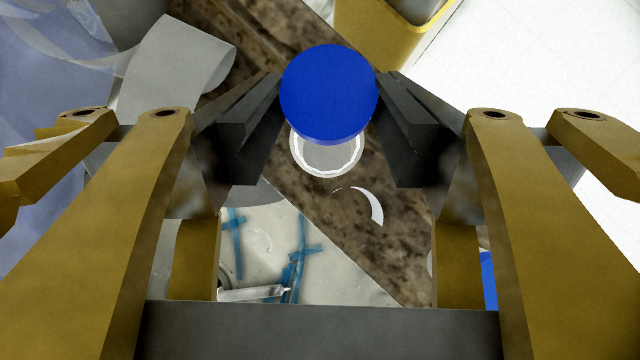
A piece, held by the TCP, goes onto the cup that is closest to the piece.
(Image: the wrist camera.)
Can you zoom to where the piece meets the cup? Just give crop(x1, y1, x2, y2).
crop(240, 0, 440, 200)
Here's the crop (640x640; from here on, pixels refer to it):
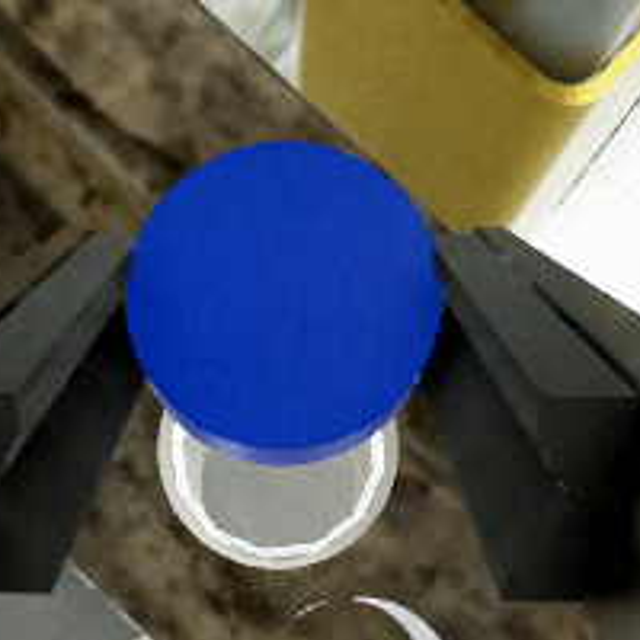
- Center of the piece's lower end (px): [282, 320]
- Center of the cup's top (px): [277, 450]
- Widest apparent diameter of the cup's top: 216 px
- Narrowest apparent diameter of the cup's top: 210 px
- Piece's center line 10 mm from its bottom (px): [282, 292]
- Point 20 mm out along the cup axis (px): [278, 429]
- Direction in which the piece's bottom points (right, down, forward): [0.03, 0.08, 1.00]
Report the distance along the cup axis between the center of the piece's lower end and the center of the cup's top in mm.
Unclear from nearly end-on: about 15 to 30 mm. A look from the side would help.
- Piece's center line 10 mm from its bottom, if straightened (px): [283, 297]
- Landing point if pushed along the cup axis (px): [281, 362]
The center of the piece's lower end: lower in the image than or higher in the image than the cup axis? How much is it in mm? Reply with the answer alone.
Higher, 16.2 mm
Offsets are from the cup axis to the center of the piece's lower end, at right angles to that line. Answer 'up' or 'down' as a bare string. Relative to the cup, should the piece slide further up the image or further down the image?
down
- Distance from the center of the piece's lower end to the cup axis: 16.2 mm
